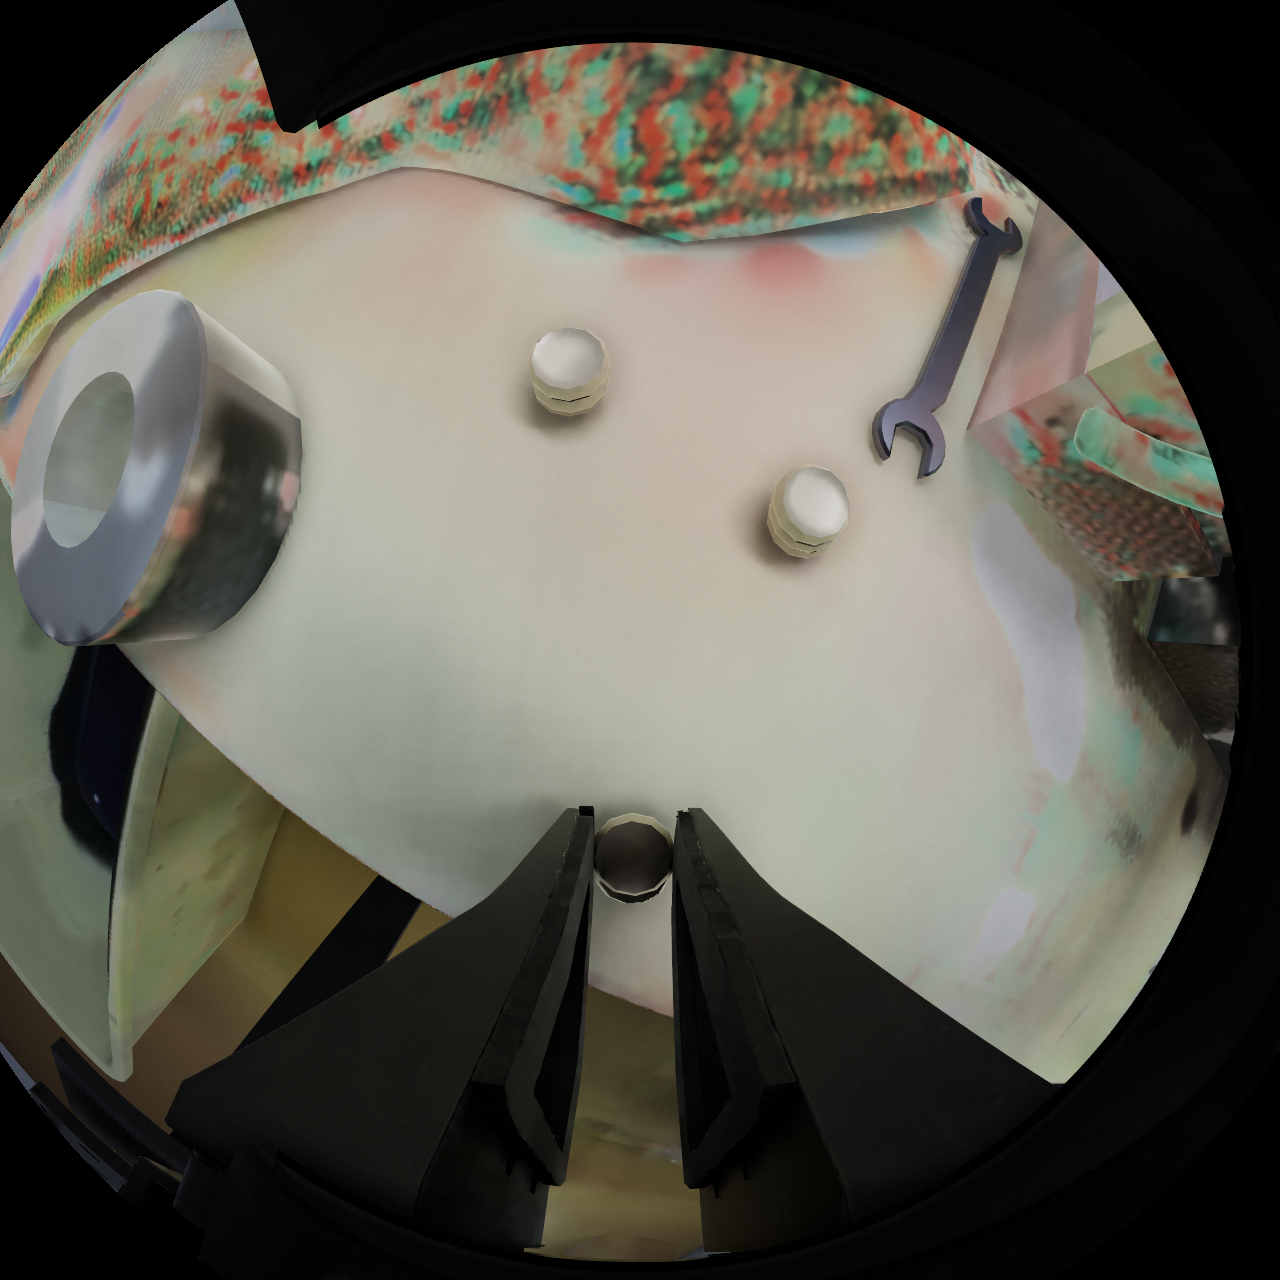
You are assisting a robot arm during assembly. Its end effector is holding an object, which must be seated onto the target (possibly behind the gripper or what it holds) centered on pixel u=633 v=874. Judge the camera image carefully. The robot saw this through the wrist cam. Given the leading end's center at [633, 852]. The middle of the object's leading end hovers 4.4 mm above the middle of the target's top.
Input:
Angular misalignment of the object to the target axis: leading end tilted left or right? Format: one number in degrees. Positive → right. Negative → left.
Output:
2

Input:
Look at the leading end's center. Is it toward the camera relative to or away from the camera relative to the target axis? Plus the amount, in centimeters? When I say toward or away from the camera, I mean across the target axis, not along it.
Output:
toward, 0.74 cm

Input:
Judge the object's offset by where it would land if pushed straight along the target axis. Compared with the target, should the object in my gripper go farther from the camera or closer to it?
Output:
It should go farther from the camera.

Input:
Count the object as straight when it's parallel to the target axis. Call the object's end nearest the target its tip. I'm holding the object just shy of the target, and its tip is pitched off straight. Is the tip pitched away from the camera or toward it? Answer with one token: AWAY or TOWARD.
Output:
AWAY

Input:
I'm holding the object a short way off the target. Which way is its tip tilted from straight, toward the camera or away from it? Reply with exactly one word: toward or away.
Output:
away
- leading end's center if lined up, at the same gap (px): [634, 884]
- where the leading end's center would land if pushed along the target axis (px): [631, 843]
